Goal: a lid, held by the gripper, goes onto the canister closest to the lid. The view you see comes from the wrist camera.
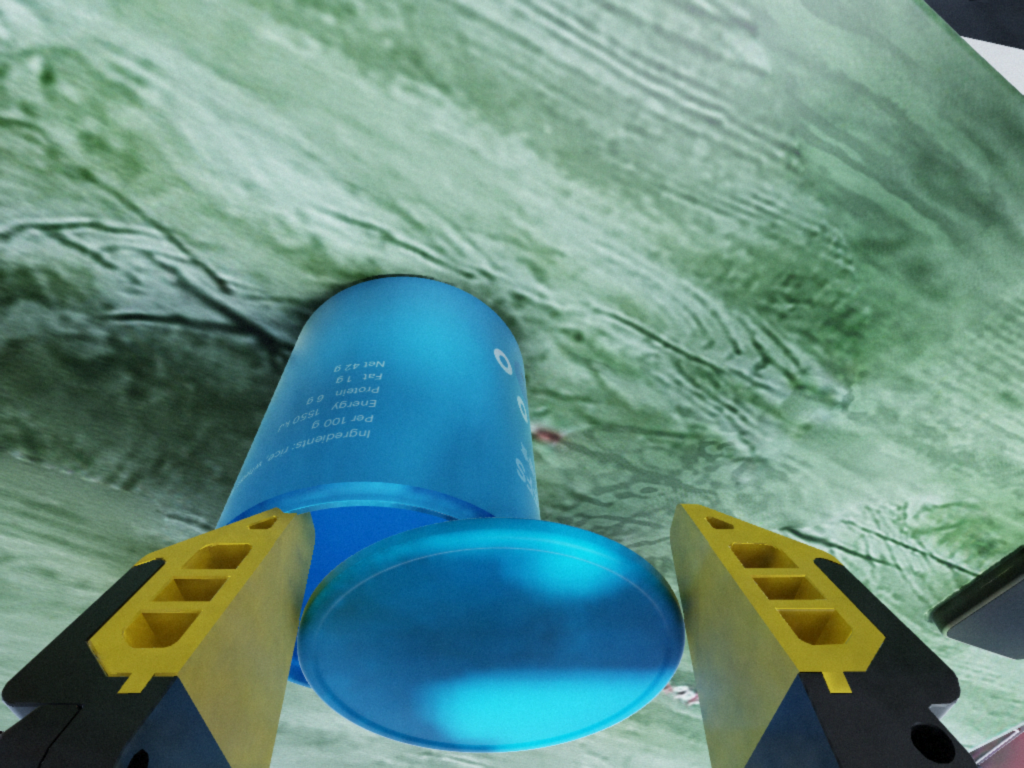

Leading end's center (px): [493, 645]
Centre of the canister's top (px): [376, 614]
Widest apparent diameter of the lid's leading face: 380 px
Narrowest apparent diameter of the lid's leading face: 220 px
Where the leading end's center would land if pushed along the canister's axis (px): [492, 612]
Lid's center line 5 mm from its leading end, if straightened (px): [493, 662]
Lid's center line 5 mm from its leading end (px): [493, 662]
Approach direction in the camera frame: [-0.05, -0.58, 0.81]
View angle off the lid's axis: 58°
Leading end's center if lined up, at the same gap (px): [372, 647]
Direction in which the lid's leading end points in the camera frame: [-0.04, -0.58, 0.81]
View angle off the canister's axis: 56°
